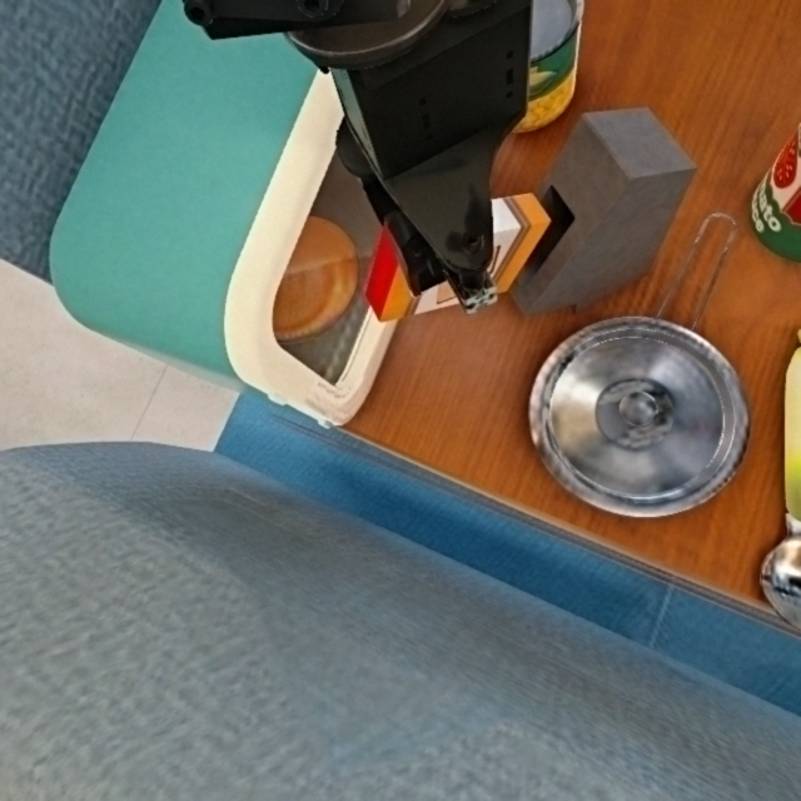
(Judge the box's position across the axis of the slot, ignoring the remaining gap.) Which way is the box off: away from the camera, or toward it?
toward
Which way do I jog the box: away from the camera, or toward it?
away
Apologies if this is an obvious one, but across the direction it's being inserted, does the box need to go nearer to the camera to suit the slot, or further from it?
further
